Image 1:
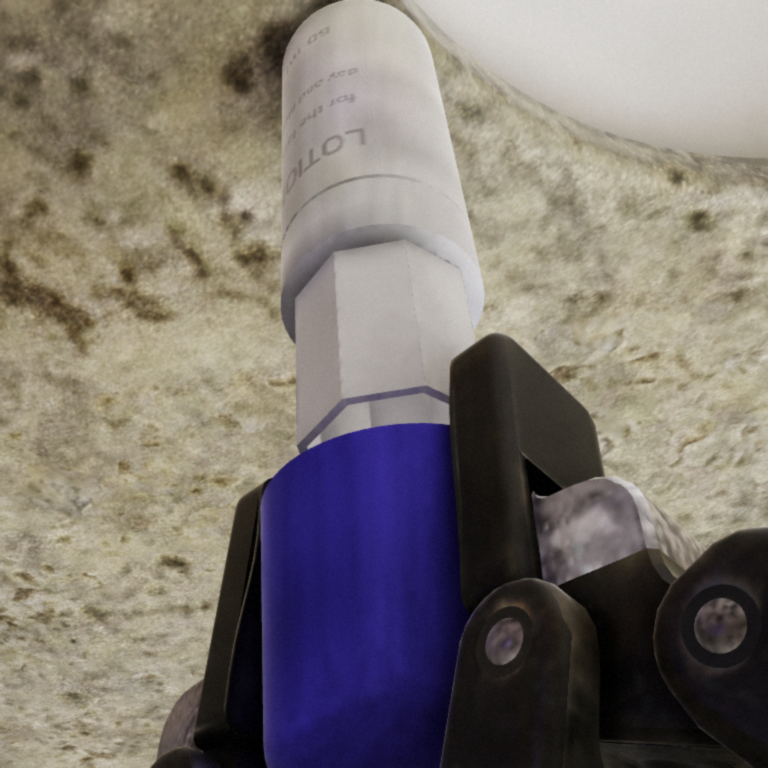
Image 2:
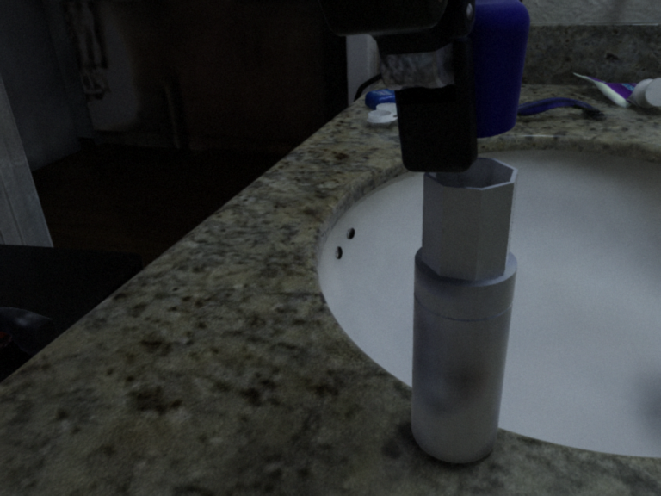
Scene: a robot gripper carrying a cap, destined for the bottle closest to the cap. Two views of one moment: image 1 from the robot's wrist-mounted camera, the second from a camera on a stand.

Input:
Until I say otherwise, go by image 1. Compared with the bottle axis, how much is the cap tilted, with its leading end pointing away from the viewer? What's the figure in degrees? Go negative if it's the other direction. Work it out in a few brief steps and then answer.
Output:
If it were straight, the cap would be seen about 54° from end-on
It's seen about 59° from end-on
Its back end leans 59 - 54 = 5° away from the viewer, so its leading end points toward the viewer
Answer: -5
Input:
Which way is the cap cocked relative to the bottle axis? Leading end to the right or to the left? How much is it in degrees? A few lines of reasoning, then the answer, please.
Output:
Leading end at (400, 506)
30 mm back along its center line: (426, 742)
If it were straight, that would be at (424, 733)
The difference has a component of 1.1 px to the right
At about 9.24 px/mm, that's 1.1 / 9.24 = 0.1 mm
Its back end leans asin(0.1 / 30) = 0° that way
Answer: 0 degrees
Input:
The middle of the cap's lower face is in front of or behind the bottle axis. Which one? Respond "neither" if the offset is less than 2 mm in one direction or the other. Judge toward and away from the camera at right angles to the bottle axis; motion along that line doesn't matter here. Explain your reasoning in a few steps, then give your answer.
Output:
Image 1: leading end at (400, 506), bottle at (399, 456)
Image 2: leading end at (458, 117), bottle at (471, 171)
Let g be the gap along the axis, d the offset away from image 1's camera, and s the offset to the right in image 1
s ≈ -0.6 mm
In image 1 it looks 6.5 mm out along the axis: 0.78 g + 0.63 d = 6.5
In image 2 it looks 17.2 mm out along the axis: 0.94 g - 0.3 d + 0.19 s = 17.2
Solving: g = 15.6 mm, d = -9.0 mm
Answer: In front
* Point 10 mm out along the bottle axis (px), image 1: (405, 511)
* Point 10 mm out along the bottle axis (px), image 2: (473, 141)
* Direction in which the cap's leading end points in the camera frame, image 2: [0.02, 0.84, 0.54]
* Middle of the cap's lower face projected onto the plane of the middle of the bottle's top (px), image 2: (456, 163)
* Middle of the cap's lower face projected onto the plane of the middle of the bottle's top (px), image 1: (391, 416)
